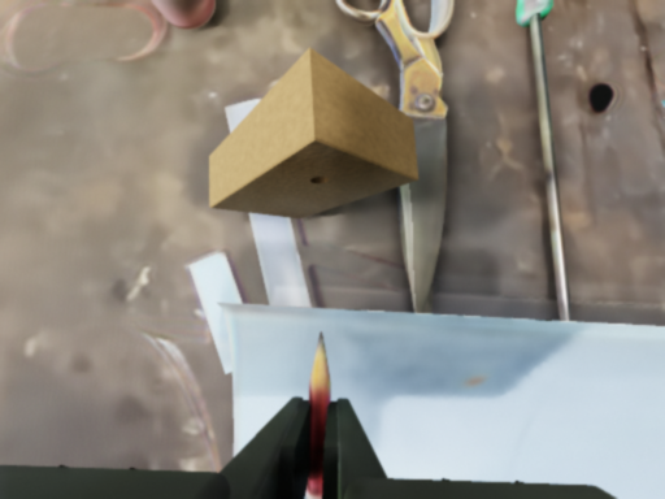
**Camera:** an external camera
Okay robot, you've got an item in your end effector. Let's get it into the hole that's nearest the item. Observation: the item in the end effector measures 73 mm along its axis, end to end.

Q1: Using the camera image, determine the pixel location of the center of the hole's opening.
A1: (319, 180)

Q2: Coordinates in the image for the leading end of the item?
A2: (321, 331)

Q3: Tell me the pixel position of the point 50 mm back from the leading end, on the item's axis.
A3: (317, 489)

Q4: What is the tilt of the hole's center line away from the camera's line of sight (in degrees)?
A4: 70°

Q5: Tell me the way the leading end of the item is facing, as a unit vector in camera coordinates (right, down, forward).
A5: [0.02, -1.00, 0.09]

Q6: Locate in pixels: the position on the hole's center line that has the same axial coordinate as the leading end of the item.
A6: (327, 330)

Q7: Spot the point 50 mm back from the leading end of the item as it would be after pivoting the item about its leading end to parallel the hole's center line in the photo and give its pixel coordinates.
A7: (329, 490)

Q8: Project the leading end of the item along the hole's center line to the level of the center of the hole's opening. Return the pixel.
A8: (313, 178)

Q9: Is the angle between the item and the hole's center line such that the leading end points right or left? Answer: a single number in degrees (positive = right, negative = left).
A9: 5

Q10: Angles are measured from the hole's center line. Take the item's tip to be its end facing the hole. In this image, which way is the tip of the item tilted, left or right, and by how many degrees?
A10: Right, 5 degrees
